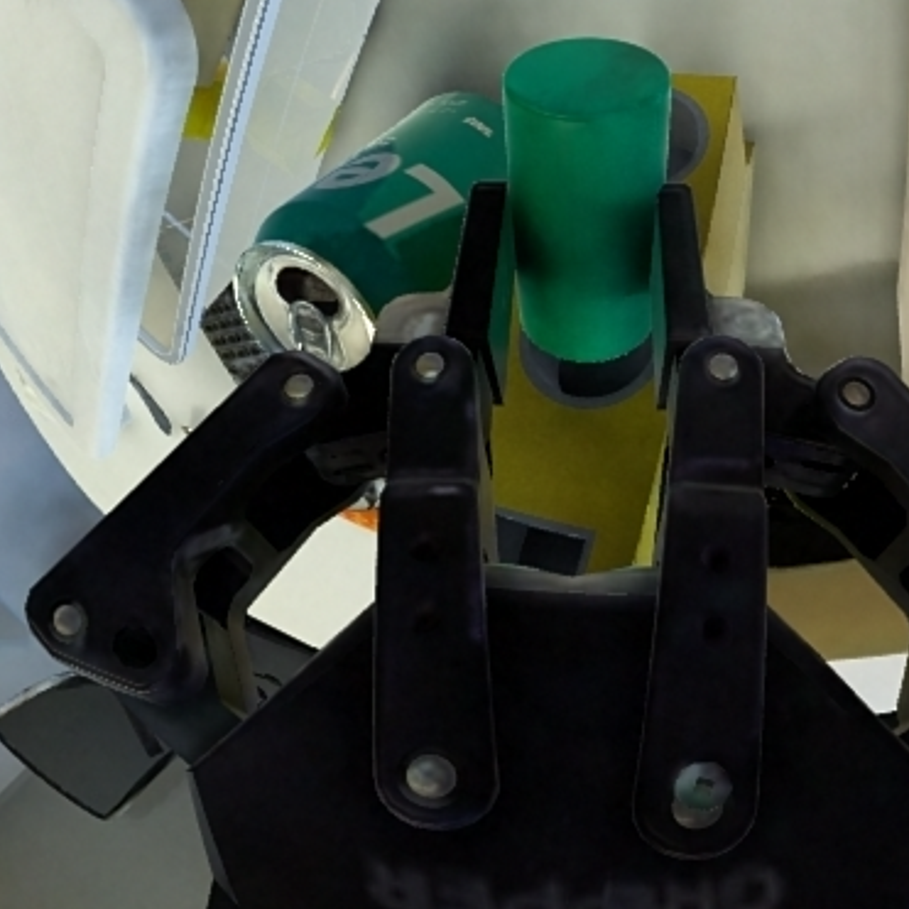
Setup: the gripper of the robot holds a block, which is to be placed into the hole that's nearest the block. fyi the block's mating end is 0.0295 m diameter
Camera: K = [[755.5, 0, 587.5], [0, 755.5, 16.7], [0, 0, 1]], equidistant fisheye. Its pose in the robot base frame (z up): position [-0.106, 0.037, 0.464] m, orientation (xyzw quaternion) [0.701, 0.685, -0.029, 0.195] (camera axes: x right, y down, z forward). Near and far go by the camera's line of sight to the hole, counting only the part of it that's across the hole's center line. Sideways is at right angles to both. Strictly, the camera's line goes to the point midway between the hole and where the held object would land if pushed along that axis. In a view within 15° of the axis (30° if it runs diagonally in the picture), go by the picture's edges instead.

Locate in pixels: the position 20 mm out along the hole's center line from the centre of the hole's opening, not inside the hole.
[571, 305]
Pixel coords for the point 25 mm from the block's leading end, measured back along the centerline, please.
[587, 226]
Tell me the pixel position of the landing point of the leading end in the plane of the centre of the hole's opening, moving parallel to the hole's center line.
[601, 334]
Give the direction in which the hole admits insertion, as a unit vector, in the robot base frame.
[0.83, 0.00, -0.56]
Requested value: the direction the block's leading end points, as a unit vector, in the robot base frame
[0.98, -0.10, -0.16]
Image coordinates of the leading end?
[588, 313]
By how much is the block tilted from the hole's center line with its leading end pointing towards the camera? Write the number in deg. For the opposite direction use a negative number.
14
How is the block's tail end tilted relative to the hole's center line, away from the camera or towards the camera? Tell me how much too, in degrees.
14° away
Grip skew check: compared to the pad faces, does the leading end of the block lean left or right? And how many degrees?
1° right
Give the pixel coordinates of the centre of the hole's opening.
[591, 336]
